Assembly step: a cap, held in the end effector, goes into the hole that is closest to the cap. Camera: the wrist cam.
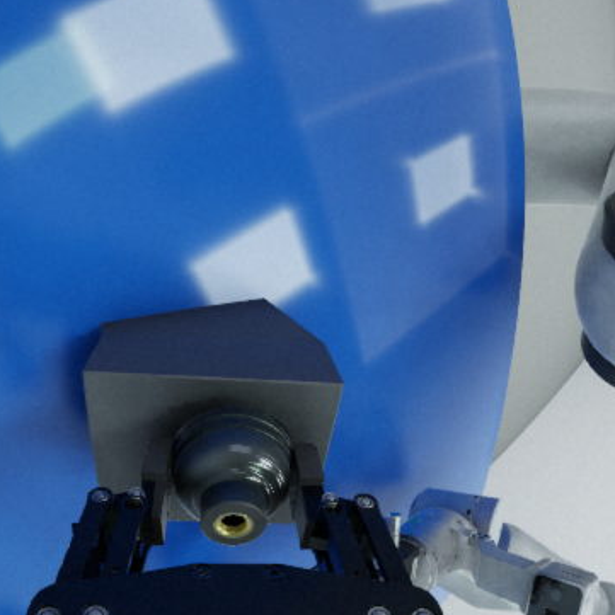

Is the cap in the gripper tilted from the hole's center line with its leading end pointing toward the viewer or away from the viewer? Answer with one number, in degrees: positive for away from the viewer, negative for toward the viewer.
0
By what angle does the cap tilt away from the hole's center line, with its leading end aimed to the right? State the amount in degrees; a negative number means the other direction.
0
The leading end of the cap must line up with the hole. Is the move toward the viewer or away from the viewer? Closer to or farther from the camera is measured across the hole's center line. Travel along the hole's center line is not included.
Away
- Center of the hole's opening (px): (234, 458)
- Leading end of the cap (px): (231, 456)
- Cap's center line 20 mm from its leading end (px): (232, 498)
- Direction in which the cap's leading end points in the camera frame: [-0.02, -0.51, 0.86]
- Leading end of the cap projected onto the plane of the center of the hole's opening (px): (231, 443)
